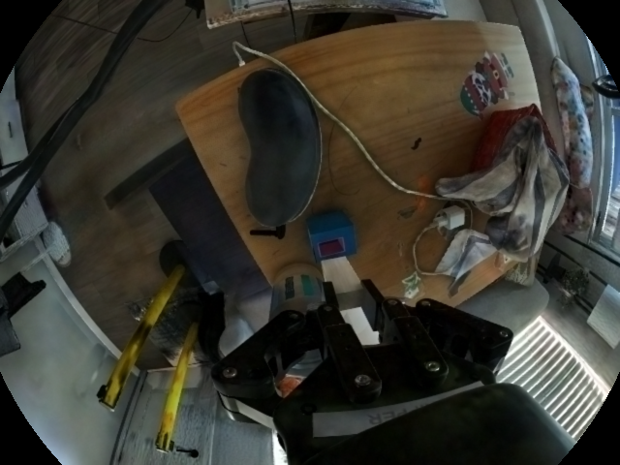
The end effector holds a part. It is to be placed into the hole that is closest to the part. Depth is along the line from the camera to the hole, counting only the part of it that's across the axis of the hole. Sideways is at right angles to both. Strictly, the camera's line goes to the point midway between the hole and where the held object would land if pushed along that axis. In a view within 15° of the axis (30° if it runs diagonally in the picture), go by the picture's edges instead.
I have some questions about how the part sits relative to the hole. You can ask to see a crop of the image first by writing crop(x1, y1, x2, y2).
crop(260, 230, 380, 350)
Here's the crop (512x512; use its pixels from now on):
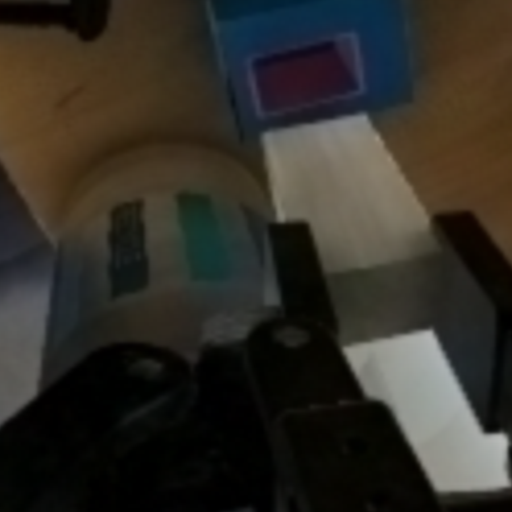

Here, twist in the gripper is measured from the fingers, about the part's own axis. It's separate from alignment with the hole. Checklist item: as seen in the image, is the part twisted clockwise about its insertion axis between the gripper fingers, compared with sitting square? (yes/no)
No

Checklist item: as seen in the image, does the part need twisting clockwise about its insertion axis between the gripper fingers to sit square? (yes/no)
Yes

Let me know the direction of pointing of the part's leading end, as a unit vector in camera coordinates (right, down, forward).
[-0.04, -0.20, 0.98]

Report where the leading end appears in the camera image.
(317, 151)

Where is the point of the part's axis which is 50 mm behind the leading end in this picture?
(354, 241)

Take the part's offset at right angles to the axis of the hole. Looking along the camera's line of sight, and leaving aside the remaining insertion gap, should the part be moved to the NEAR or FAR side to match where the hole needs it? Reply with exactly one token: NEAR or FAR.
NEAR

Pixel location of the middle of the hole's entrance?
(306, 75)

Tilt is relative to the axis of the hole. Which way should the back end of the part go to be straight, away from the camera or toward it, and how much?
Away from the camera, 12 degrees.

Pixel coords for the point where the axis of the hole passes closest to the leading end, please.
(330, 127)

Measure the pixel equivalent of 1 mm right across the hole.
3.9

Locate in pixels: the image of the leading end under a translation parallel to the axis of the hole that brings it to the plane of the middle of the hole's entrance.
(295, 98)

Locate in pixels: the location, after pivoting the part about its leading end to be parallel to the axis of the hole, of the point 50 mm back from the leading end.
(372, 284)
